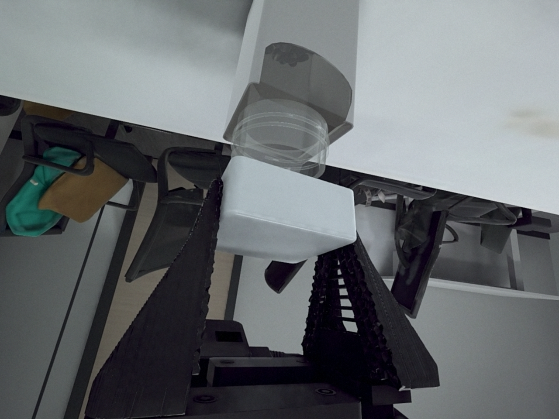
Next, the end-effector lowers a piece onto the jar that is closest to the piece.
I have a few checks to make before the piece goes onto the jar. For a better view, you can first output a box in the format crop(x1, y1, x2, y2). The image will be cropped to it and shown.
crop(170, 70, 410, 310)
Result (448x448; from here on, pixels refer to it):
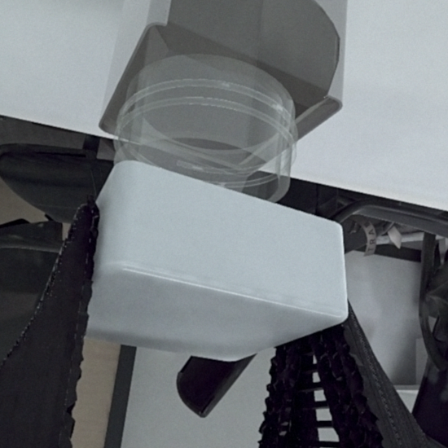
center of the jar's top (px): (201, 179)
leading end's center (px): (193, 243)
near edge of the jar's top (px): (207, 133)
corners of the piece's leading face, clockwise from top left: (119, 154), (349, 225), (235, 294), (66, 257)
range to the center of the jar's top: 14.5 cm
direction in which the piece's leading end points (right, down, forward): [0.05, -0.91, 0.41]
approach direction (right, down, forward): [0.12, -0.95, 0.28]
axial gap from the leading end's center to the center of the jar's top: 2.13 cm
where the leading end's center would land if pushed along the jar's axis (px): (202, 174)
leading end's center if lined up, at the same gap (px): (192, 246)

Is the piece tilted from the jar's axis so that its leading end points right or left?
left

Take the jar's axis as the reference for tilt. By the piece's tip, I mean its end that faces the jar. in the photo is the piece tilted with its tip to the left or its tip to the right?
left

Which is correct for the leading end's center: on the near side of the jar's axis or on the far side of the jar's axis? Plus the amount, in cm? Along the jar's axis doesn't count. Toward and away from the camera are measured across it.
0.33 cm to the near side

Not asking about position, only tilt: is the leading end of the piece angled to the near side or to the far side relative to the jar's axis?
far side

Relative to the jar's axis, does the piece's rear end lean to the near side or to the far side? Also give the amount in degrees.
8 deg to the near side
